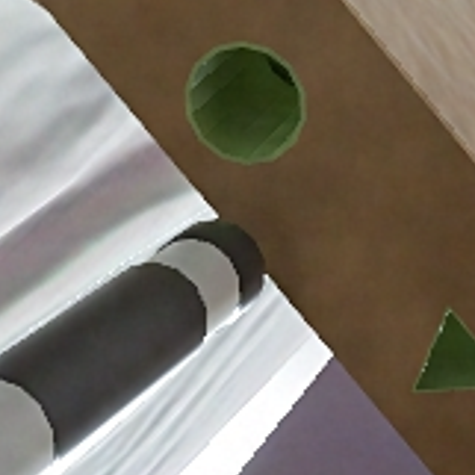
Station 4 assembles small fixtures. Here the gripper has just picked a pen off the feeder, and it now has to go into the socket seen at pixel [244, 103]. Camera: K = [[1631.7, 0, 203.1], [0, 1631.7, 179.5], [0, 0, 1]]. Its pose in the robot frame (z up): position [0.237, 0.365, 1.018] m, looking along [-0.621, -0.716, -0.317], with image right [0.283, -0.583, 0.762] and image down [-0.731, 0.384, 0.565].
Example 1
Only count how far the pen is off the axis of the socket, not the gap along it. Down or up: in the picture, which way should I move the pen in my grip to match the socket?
up
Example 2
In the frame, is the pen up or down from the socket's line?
It's down from the line in the frame.
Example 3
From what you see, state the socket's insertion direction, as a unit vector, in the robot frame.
[-0.25, -0.94, -0.23]
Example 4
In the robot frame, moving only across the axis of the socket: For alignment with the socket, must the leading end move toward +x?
yes
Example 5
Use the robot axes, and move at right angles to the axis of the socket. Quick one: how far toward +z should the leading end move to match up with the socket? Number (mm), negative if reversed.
-6
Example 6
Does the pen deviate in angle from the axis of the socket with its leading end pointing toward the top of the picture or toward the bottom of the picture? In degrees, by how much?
down, 5°
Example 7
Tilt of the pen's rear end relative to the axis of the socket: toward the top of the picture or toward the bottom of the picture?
up
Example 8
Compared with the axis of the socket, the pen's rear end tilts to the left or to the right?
left
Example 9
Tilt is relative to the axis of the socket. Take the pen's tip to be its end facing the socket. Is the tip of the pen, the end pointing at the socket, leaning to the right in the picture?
Yes
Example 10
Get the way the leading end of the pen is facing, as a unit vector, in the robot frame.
[-0.30, -0.94, -0.14]
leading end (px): (221, 265)
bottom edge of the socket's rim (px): (244, 159)
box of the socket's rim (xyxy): [190, 48, 300, 158]
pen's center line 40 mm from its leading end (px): (40, 404)
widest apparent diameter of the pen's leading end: 101 px
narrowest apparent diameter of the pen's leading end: 89 px
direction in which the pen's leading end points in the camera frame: [0.35, -0.22, 0.91]
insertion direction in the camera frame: [0.30, -0.31, 0.90]
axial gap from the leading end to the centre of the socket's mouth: 5 mm
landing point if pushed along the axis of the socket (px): (236, 246)
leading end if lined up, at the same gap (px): (228, 118)
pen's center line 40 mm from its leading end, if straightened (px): (69, 450)
